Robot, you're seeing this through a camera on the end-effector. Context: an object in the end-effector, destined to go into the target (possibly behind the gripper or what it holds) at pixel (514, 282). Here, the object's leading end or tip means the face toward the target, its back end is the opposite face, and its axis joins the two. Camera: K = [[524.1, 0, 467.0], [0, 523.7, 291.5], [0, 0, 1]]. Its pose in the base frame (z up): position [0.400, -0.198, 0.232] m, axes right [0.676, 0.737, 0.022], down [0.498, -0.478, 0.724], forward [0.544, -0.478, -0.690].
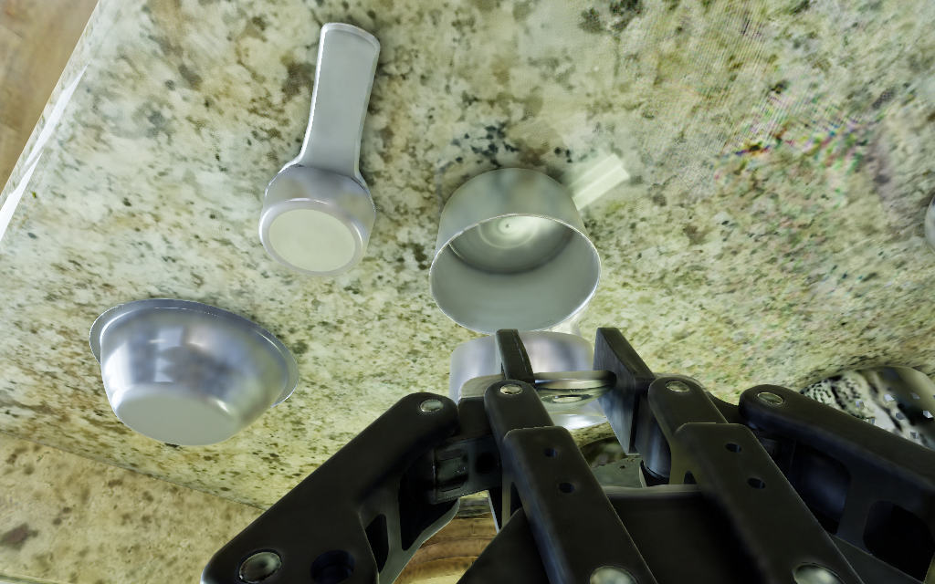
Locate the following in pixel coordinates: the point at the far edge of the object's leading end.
[523, 364]

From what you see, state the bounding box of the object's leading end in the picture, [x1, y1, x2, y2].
[451, 329, 591, 365]

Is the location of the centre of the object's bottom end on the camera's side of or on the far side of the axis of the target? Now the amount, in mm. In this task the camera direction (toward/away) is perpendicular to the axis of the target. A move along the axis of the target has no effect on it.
far side, 9.0 mm

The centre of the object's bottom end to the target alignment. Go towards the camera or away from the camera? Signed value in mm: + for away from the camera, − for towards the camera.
-9.0

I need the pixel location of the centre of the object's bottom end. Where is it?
[520, 349]

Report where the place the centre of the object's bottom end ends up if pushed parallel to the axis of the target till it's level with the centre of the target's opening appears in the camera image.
[514, 294]

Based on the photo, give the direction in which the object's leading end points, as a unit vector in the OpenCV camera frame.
[-0.04, -0.93, 0.35]

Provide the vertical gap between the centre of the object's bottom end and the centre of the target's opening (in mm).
35.5 mm

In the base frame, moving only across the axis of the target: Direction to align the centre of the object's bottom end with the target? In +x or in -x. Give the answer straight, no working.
-x

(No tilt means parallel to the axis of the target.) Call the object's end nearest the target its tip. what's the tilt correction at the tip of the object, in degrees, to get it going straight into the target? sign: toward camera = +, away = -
-23°

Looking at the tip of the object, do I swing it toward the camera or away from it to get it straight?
Away

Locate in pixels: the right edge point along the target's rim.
[599, 272]

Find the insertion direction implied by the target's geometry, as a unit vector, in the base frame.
[0.00, 0.00, -1.00]

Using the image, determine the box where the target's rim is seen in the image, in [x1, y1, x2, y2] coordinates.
[432, 217, 598, 334]

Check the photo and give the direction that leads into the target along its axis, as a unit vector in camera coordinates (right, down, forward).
[-0.02, -0.72, 0.69]
